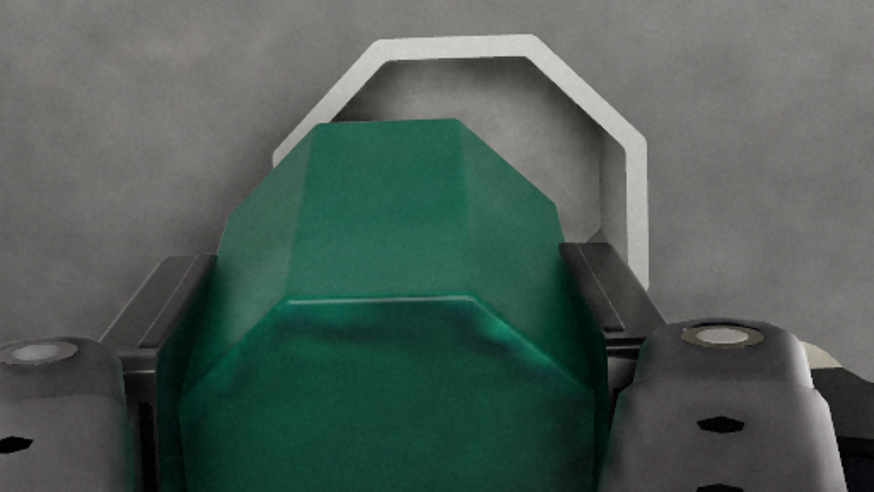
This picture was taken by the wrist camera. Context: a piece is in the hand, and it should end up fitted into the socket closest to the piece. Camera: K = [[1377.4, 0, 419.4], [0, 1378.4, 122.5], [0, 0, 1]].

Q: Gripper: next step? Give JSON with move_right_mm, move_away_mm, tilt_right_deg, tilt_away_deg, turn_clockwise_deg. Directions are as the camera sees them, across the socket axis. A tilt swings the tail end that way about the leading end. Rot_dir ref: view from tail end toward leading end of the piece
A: {"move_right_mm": 8.0, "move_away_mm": -3.8, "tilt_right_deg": 1, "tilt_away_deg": -11, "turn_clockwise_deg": 0}
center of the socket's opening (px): (461, 222)
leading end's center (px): (394, 270)
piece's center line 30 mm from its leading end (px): (390, 423)
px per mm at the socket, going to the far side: 8.3
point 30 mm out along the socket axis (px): (473, 304)
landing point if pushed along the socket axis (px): (394, 257)
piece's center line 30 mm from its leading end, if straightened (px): (391, 365)
